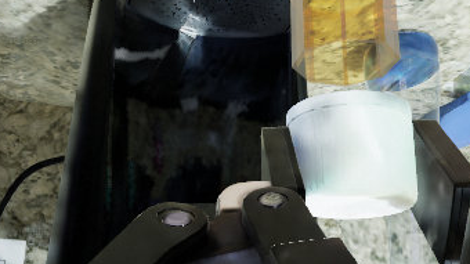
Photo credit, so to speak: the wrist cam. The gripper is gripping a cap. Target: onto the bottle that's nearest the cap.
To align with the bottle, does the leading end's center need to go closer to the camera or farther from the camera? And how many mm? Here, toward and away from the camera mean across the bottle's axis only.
8 mm closer

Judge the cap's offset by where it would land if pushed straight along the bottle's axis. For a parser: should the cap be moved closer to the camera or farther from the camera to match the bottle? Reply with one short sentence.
It should be moved closer to the camera.

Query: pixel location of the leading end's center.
[347, 114]

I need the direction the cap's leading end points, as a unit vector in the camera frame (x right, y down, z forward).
[0.03, -0.95, 0.30]

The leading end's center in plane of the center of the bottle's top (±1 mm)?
No

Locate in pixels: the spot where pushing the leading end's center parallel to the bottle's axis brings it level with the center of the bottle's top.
[345, 77]

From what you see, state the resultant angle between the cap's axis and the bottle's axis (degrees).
0.8
